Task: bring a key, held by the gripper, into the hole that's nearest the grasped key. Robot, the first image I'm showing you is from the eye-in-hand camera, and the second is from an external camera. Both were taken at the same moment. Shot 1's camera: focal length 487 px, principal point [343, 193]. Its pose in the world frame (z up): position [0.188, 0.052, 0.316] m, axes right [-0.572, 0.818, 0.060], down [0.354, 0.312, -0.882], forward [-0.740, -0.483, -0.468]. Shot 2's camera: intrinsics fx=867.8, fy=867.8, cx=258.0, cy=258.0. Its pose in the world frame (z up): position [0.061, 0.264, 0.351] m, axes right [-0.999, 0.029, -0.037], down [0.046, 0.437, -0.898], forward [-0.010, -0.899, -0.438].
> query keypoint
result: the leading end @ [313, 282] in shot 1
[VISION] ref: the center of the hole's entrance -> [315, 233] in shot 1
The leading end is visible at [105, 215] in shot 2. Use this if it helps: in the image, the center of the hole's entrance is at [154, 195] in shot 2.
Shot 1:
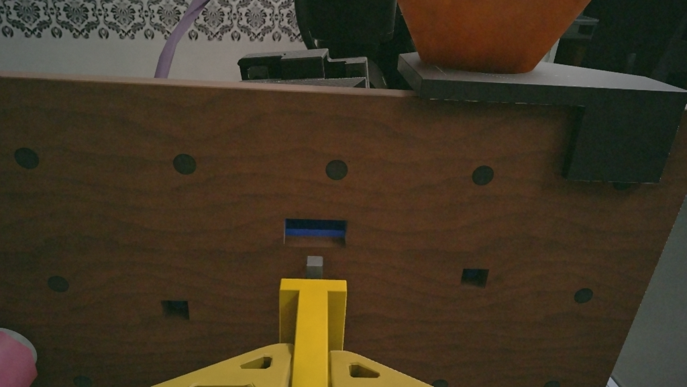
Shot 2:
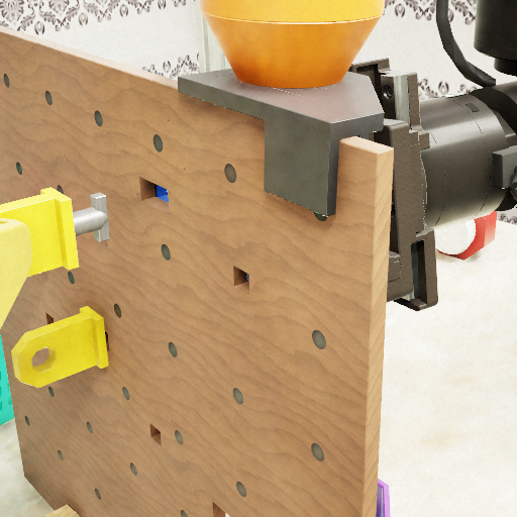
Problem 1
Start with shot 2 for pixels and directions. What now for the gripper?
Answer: Shift the key 0.0022 m up in the image and 0.0011 m closer to the camera. Then push it straight in.

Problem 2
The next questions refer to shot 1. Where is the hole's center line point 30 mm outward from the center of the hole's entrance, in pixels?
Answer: [314, 301]

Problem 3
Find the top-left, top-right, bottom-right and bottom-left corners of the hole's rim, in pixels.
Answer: [284, 218], [347, 220], [345, 247], [284, 245]

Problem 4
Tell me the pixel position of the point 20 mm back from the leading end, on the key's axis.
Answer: [311, 338]

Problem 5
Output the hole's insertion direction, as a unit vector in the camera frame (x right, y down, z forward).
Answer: [-0.04, -0.45, 0.89]

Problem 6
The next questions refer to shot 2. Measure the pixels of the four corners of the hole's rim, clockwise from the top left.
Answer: [139, 176], [167, 190], [169, 214], [141, 200]

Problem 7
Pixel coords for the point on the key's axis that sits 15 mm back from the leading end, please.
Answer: [64, 227]

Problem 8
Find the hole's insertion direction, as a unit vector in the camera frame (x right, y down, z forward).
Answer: [0.78, -0.28, 0.56]

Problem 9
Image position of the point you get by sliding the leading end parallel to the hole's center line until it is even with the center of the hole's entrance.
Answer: [154, 201]

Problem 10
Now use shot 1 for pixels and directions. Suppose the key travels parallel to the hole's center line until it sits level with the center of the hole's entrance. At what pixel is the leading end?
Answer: [314, 240]
